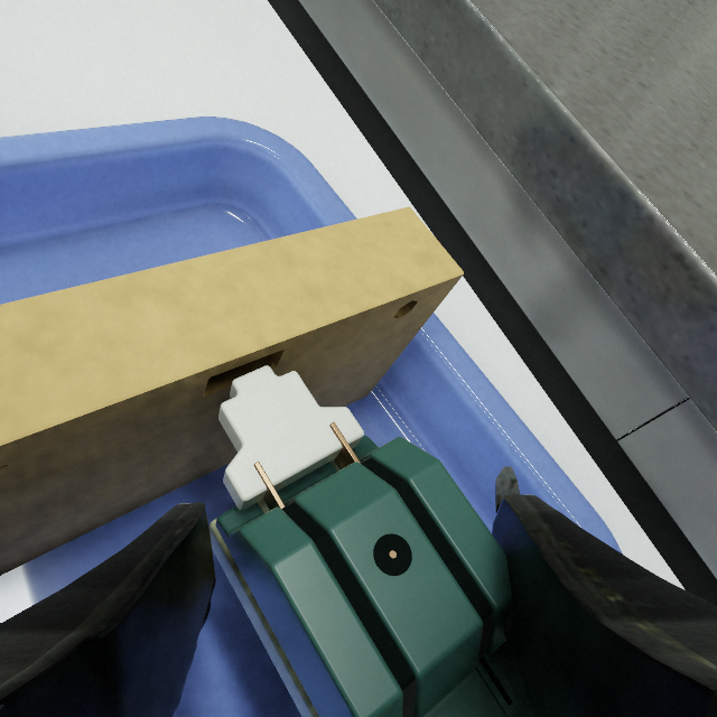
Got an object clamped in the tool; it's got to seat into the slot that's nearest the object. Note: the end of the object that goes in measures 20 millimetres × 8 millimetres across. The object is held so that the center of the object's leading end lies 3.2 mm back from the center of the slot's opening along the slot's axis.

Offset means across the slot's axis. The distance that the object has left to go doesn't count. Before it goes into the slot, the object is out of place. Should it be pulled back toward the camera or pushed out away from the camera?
Pushed out

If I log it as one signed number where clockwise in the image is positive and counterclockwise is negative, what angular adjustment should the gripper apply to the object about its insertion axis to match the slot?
7°

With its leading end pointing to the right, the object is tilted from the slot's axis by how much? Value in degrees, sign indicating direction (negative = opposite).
1

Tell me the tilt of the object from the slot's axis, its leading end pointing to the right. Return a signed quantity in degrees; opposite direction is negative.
1

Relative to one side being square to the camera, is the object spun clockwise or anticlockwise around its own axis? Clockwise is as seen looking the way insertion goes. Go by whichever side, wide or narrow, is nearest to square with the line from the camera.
Clockwise

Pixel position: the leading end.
(248,379)

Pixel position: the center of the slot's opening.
(244,372)

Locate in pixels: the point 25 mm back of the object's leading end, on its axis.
(303,468)

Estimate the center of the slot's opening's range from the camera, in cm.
14.2 cm

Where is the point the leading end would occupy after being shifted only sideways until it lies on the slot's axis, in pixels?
(251,383)

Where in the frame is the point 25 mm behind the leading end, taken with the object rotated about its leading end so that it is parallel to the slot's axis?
(304,467)

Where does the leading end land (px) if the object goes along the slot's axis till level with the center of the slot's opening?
(241,368)
